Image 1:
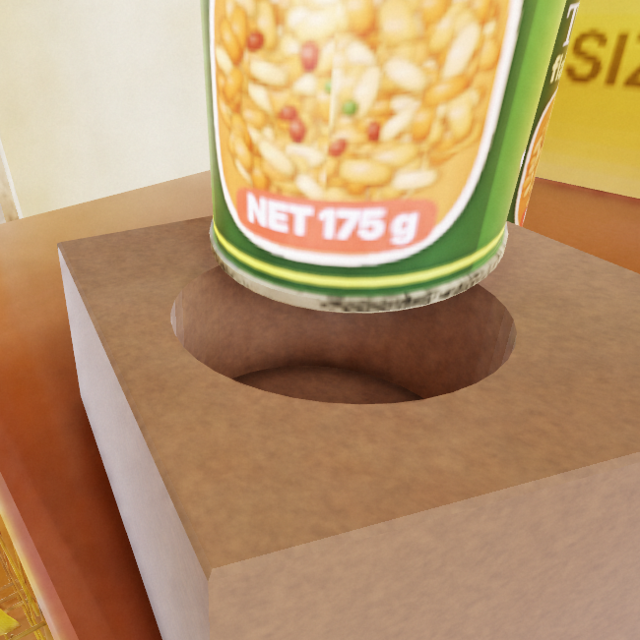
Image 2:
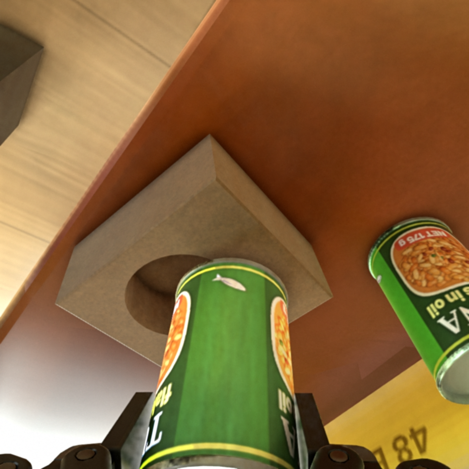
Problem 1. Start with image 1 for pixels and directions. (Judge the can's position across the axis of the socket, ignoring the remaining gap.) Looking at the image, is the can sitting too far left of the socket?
No
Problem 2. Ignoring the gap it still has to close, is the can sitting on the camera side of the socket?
No
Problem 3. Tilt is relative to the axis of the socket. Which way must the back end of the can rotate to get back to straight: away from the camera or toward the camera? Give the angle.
Away from the camera, 8.6°
